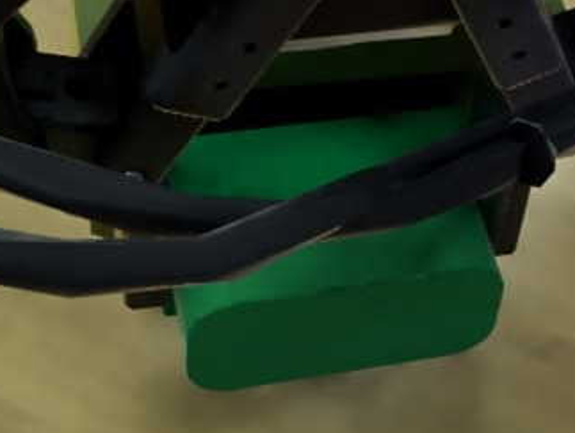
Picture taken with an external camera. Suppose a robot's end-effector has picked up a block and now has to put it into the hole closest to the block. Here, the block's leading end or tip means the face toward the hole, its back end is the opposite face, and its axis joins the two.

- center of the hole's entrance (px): [326, 133]
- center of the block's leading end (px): [307, 174]
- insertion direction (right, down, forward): [-0.25, -0.77, 0.59]
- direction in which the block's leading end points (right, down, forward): [-0.28, -0.72, 0.64]
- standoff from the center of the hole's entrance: 9 mm
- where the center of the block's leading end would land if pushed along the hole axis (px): [300, 141]

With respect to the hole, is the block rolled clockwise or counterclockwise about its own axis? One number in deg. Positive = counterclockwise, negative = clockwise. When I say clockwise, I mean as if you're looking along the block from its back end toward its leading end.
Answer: +1

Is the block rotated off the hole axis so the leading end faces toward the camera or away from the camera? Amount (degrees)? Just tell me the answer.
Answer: away, 4°

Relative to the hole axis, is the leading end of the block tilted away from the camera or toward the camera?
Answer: away

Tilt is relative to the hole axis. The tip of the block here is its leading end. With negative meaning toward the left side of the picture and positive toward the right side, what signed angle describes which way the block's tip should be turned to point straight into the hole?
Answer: +2°

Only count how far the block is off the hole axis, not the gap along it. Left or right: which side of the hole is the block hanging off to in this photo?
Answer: left

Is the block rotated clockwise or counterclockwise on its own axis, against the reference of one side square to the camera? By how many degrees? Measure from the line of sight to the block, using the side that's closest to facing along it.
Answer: clockwise, 12°
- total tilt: 4°
